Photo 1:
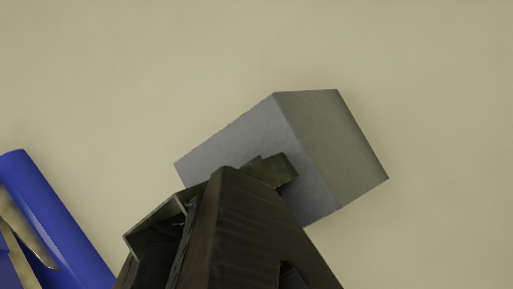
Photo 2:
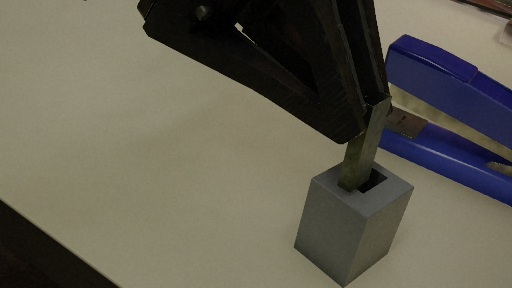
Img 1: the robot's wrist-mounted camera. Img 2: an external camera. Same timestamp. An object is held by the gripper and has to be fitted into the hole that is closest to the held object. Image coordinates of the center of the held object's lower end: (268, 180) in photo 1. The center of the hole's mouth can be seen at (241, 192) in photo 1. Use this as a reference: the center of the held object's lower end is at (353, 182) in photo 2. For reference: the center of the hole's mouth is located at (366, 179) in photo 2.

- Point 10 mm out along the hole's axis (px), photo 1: (214, 202)
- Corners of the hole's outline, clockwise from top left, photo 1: (204, 190), (259, 154), (282, 195), (224, 228)
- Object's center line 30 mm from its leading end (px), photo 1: (174, 223)
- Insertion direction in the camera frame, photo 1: [0.48, -0.11, 0.87]
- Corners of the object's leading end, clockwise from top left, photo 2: (337, 185), (355, 172), (368, 179), (350, 193)
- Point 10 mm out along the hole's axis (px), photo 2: (373, 157)
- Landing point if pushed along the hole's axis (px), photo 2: (352, 185)
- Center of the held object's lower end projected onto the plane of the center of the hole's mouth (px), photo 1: (270, 179)
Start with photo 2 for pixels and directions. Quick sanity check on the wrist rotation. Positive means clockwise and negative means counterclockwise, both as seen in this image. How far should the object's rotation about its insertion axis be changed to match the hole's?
4°
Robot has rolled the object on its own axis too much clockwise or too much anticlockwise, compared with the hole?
anticlockwise
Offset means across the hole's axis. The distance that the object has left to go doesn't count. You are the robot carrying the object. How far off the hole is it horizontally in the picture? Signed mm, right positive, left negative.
-4.0 mm
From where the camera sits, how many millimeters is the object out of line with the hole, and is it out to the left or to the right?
4.0 mm, to the left
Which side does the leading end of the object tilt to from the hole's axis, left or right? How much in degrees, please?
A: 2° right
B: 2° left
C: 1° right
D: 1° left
A
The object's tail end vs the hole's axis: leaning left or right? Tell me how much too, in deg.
Left, 2°
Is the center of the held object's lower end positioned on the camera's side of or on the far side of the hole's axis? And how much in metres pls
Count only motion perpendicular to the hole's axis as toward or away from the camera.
Camera's side, 0.0063 m
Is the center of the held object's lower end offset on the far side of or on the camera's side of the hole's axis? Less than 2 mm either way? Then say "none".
Camera's side
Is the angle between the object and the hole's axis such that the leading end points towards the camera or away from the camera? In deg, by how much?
Towards, 1°
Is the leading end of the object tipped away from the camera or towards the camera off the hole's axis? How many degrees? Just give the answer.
Towards, 1°
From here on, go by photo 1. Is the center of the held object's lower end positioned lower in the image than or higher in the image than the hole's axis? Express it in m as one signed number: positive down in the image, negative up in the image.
-0.0005
